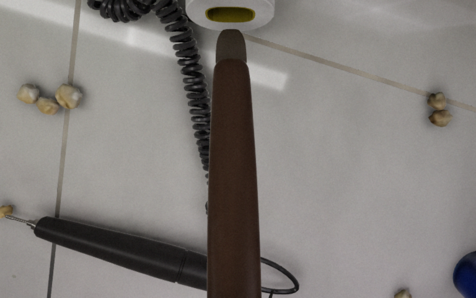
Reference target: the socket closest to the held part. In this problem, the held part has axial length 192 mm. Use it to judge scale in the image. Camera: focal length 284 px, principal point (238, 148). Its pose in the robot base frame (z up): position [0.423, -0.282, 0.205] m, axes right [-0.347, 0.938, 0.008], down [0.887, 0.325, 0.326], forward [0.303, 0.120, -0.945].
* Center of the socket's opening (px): (230, 15)
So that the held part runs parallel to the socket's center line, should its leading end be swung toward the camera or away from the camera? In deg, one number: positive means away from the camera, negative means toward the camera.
-27
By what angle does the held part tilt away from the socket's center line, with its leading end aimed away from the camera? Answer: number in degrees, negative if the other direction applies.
27
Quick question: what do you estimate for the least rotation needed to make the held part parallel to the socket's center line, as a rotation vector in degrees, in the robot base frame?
[-9, 25, -1]
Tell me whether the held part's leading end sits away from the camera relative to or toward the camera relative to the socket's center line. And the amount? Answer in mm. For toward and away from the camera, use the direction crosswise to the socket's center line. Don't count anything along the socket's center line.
Away, 4.1 mm
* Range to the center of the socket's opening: 15.6 cm
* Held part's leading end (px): (230, 29)
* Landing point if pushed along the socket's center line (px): (230, 18)
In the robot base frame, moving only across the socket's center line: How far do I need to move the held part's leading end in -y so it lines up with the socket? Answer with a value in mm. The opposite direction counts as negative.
0.6
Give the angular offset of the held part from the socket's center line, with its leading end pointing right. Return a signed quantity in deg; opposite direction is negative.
-1
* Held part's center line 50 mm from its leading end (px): (231, 112)
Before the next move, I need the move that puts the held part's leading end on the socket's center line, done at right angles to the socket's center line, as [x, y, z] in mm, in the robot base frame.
[-1.1, -0.6, 3.9]
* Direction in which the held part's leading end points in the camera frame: [-0.02, -0.90, 0.43]
